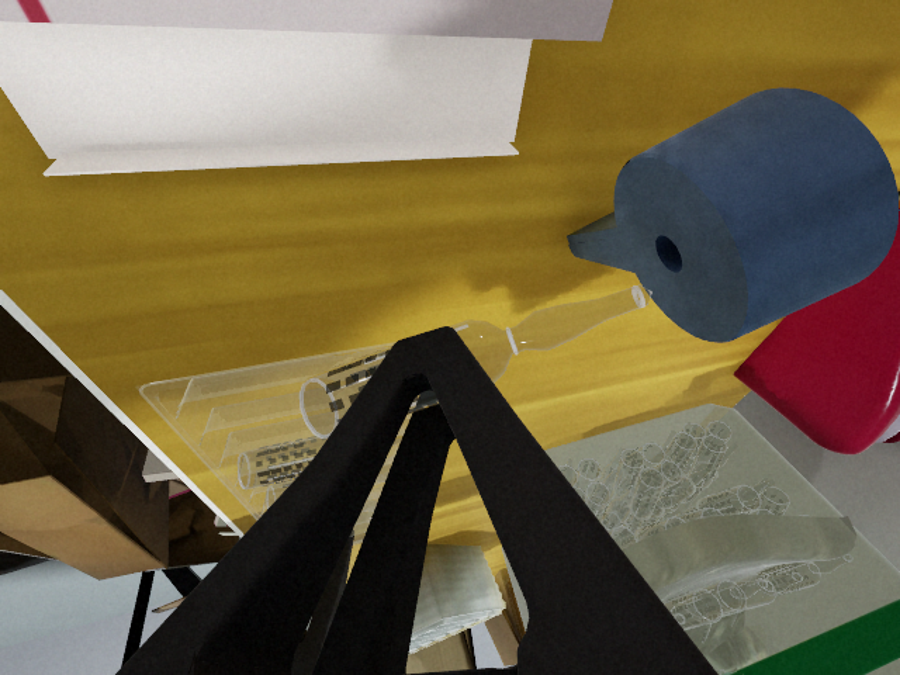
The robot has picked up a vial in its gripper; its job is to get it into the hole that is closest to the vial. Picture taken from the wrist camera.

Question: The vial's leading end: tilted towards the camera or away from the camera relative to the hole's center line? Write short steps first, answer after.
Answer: If it were straight, the vial would be seen about 69° from end-on
It's seen about 72° from end-on
Its tail end leans 72 - 69 = 3° away from the camera, so its leading end points towards the camera
Answer: towards
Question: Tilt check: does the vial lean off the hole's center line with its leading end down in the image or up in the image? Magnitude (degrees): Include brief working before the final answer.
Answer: Leading end at [652, 291]
50 mm back along its center line: [440, 365]
If it were straight, that would be at [448, 391]
The difference has a component of 26.1 px up in the image
At about 4.24 px/mm, that's 26.1 / 4.24 = 6.2 mm
Its tail end leans asin(6.2 / 50) = 7° that way, so its leading end points down in the image
Answer: down, 7 degrees
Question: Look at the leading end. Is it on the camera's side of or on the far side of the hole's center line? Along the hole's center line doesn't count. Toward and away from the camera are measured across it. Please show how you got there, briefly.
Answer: Leading end at [652, 291], hole at [668, 254]
Gap along the axis ≈ 3.4 mm
Pushed straight in, it lands at [667, 284]
Its miss has a component of 16.0 px away from the camera
Scale that way ≈ 2.26 px/mm
Offset = 16.0 / 2.26 = 7.1 mm
Answer: far side
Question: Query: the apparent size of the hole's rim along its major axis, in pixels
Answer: 41 px
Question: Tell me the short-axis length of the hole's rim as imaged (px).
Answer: 20 px
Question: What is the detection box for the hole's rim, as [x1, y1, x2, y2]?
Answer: [655, 235, 682, 272]
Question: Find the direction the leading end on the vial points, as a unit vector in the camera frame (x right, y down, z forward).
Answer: [0.93, -0.33, -0.18]
